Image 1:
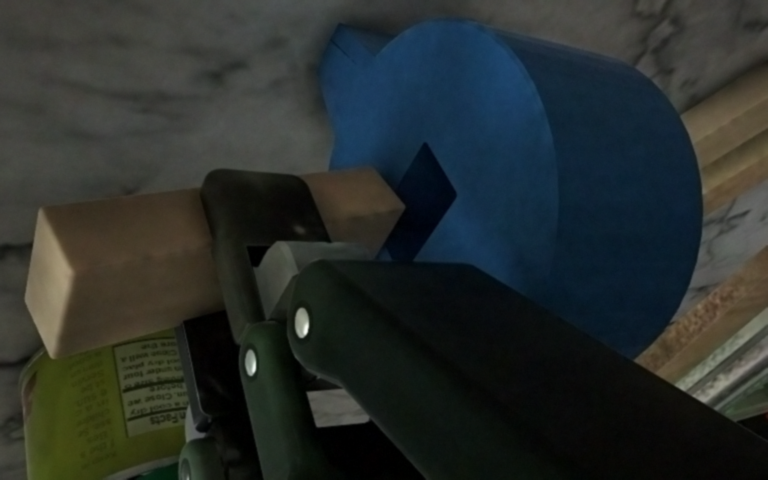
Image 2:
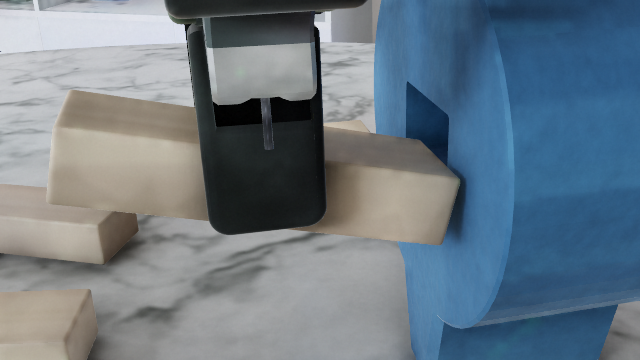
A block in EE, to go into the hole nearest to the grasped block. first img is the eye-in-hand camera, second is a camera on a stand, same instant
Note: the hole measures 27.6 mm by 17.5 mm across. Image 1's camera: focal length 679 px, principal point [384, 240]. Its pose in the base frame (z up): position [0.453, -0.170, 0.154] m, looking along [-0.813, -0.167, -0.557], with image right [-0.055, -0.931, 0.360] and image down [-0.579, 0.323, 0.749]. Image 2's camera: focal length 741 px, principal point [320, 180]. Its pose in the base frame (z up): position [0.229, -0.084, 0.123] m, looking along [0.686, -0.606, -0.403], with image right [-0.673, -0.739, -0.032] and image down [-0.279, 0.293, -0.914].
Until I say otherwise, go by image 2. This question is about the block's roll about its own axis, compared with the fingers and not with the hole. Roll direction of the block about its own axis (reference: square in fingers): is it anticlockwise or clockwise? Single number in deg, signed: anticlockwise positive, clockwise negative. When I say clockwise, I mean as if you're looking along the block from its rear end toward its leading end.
2
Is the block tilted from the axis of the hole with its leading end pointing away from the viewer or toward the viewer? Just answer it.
Away
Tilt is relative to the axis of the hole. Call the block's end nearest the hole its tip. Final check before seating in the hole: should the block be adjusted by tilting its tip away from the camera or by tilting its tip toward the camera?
It should be adjusted by tilting its tip 5° toward the camera.
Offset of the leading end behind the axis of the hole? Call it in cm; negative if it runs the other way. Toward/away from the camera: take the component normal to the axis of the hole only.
-0.82
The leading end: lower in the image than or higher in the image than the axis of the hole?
Lower
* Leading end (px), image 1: [368, 221]
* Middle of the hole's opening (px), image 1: [412, 210]
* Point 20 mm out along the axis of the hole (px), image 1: [337, 207]
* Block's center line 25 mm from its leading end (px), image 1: [286, 238]
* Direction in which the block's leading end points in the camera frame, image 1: [0.71, -0.16, 0.68]
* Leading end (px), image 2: [431, 190]
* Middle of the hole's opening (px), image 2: [425, 134]
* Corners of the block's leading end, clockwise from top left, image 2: [421, 139], [462, 179], [443, 247], [405, 199]
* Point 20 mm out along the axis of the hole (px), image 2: [338, 143]
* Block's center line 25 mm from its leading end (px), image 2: [318, 175]
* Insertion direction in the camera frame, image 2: [0.98, -0.11, 0.18]
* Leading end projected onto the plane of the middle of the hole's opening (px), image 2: [443, 188]
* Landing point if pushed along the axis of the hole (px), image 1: [378, 222]
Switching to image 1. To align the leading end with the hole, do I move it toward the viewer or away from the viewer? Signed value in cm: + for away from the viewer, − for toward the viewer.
-1.44
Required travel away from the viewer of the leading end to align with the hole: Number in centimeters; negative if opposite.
-1.44
